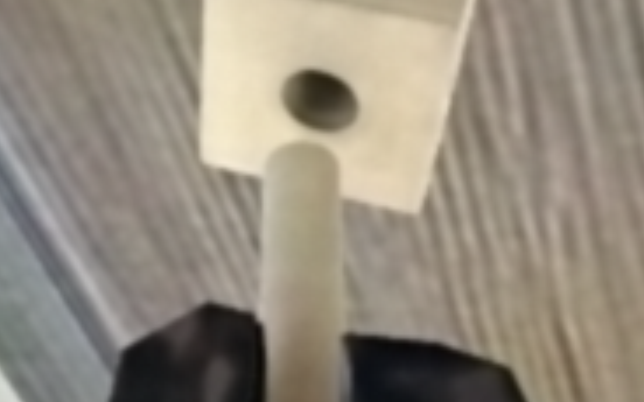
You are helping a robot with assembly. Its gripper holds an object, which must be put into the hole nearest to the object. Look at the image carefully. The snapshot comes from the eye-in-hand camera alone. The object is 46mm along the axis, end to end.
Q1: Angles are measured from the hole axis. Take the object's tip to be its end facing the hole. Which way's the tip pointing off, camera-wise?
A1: Away from the camera.

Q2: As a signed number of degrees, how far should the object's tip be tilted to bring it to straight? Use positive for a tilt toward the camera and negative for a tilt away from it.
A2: +4°

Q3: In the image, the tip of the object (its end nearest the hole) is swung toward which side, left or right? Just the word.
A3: left
